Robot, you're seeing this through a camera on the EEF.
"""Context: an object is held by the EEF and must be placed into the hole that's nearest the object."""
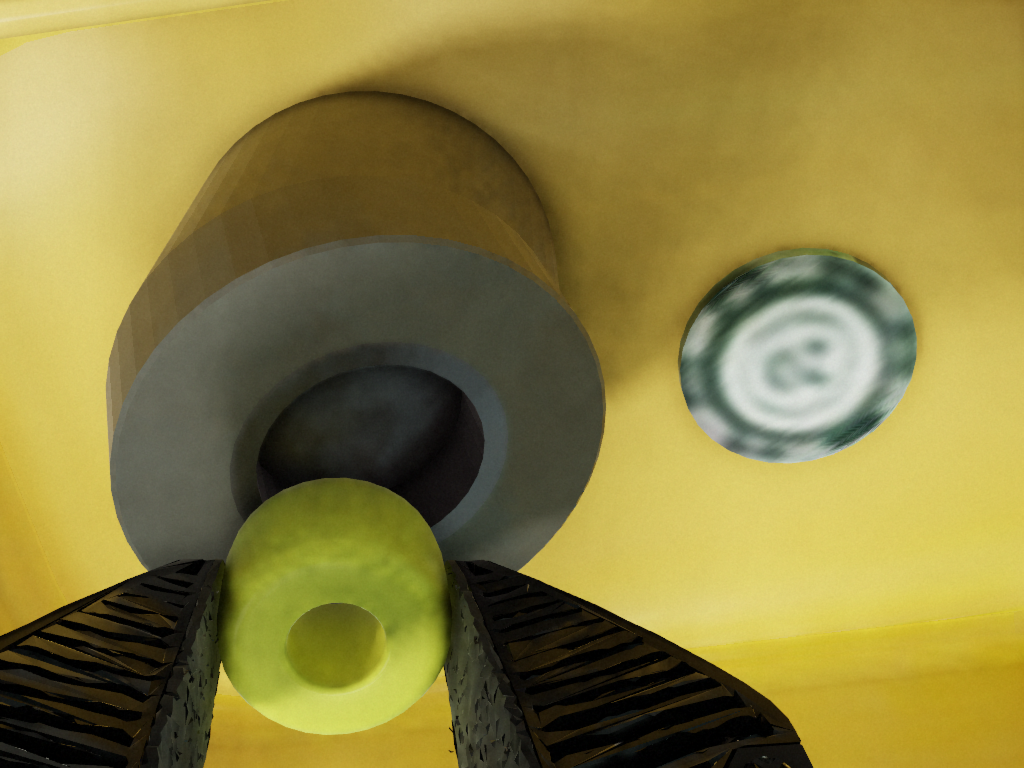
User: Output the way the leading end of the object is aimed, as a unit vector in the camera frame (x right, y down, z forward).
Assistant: [-0.14, -0.37, 0.92]

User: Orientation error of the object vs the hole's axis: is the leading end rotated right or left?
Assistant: right

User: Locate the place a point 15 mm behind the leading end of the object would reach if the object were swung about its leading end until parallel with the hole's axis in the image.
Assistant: (357, 646)

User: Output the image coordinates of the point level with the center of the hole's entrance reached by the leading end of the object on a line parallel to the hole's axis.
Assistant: (327, 536)

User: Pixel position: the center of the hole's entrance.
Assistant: (373, 462)

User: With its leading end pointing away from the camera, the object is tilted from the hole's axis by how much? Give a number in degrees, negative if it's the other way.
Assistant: +14

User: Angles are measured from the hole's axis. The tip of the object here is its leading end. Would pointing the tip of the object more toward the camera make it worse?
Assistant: No

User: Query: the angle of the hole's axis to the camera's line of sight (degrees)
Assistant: 39°

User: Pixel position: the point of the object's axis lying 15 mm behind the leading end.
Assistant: (336, 628)

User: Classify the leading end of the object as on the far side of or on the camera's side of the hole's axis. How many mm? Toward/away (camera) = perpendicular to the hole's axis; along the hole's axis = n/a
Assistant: far side, 9.9 mm

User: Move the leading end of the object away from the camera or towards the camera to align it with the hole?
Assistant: towards

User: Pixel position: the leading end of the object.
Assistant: (335, 563)

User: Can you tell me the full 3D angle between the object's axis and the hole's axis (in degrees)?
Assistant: 15°
